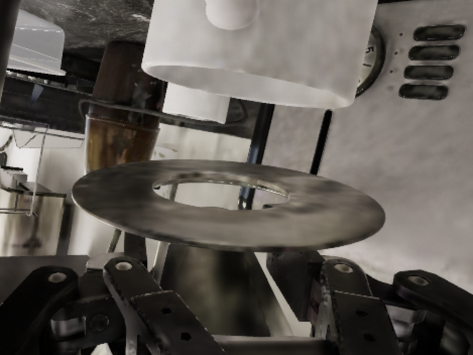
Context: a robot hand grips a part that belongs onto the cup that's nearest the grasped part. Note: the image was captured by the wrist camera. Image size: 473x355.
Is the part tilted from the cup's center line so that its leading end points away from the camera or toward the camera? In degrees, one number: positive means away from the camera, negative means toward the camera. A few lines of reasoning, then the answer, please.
If it were straight, the part would be seen about 96° from end-on
It's seen about 105° from end-on
Its back end leans 105 - 96 = 9° away from the camera, so its leading end points toward the camera
So: -9
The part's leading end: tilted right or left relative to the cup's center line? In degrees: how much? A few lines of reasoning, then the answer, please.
Leading end at (219, 188)
50 mm back along its center line: (209, 317)
If it were straight, that would be at (189, 323)
The difference has a component of 18.4 px right
At about 2.8 px/mm, that's 18.4 / 2.8 = 6.6 mm
Its back end leans asin(6.6 / 50) = 8° that way, so its leading end points left
So: 8° left
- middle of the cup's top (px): (241, 88)
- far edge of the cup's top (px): (239, 98)
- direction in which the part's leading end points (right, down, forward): [0.03, -0.97, -0.24]
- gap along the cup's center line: 36.9 mm
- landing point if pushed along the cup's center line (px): (242, 80)
